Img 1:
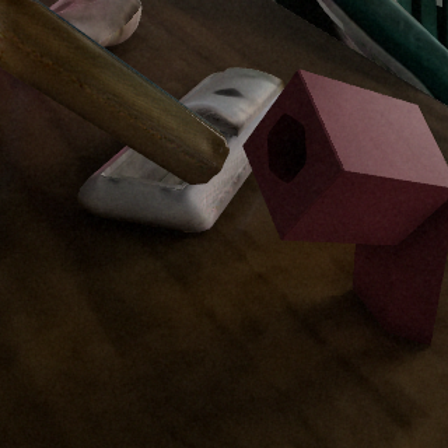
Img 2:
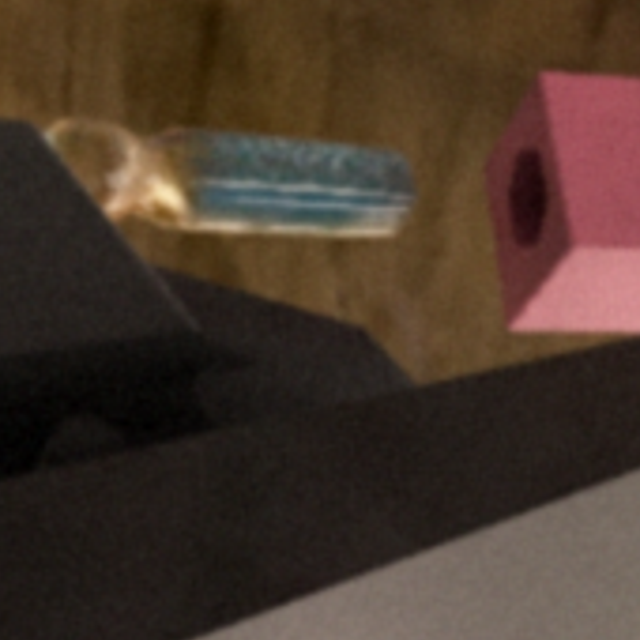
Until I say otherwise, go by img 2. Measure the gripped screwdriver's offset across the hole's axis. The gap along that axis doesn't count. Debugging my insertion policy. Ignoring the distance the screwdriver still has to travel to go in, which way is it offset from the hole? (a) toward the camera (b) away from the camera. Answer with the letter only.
b
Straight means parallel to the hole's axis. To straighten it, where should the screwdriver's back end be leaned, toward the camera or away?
It should be leaned away from the camera.
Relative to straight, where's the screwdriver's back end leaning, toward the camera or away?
It's leaning toward the camera.
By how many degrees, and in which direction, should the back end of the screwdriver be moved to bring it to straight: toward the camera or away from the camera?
28°, away from the camera
